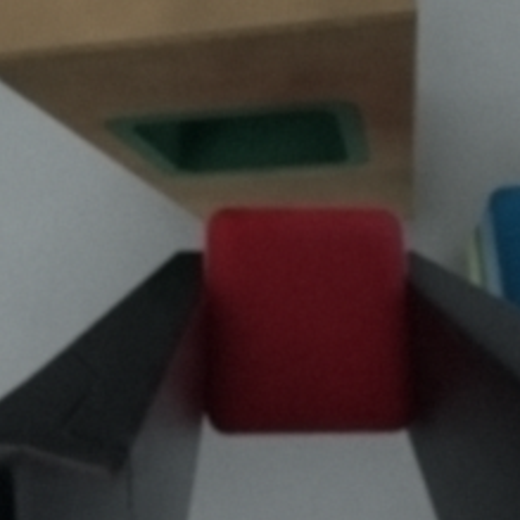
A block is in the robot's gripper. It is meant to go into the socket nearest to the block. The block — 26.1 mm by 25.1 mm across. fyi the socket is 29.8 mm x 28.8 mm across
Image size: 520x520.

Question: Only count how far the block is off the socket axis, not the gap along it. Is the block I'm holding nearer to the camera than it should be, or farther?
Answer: It's nearer than it should be.
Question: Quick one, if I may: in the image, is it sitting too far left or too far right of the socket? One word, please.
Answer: right
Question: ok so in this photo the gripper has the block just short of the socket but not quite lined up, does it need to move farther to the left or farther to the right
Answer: farther to the left
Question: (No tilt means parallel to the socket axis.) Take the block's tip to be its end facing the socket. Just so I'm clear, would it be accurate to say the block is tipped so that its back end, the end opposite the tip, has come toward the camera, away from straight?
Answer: No
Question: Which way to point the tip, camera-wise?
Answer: Away from the camera.
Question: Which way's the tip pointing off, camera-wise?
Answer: Toward the camera.
